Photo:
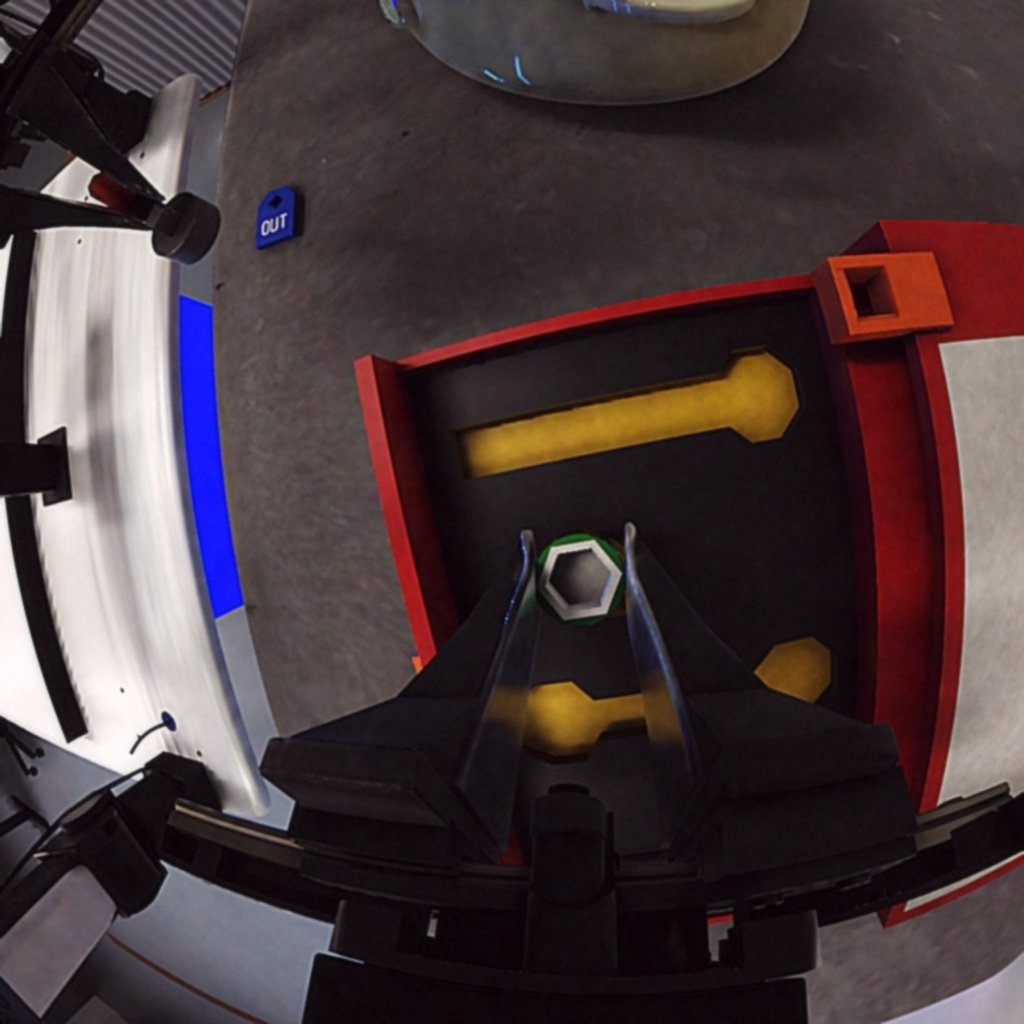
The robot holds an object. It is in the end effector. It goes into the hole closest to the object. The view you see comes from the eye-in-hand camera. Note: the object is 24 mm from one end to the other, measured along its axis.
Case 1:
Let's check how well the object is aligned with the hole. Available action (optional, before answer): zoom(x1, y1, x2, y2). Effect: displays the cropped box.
zoom(450, 450, 680, 680)
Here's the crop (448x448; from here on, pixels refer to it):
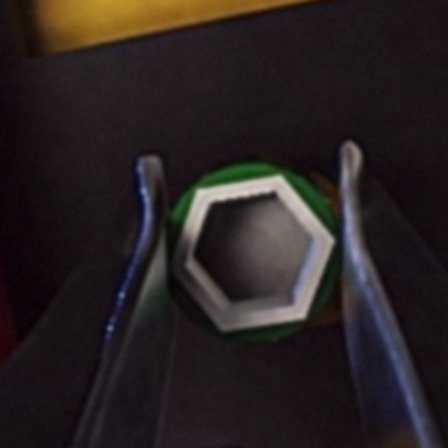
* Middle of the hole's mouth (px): (297, 253)

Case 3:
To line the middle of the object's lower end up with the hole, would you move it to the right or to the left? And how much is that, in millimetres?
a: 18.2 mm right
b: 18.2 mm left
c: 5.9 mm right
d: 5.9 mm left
c

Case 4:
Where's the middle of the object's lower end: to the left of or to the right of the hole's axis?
Left
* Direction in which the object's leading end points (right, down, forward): [0.16, -0.01, 0.99]
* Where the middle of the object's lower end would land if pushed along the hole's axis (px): (260, 214)

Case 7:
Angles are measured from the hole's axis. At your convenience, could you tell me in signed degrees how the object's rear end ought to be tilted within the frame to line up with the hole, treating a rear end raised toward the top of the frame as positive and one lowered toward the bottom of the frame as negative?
-6°

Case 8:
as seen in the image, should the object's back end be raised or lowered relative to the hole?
it should be lowered.
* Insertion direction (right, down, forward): [0.19, -0.12, 0.97]
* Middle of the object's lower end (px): (256, 231)
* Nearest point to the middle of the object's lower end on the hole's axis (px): (296, 272)
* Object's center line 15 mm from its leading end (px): (253, 244)

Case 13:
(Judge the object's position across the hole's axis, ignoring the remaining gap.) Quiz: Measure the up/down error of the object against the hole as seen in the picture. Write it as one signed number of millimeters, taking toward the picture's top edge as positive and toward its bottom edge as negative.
+6.0 mm

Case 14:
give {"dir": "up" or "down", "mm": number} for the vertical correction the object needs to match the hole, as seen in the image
{"dir": "down", "mm": 6.0}
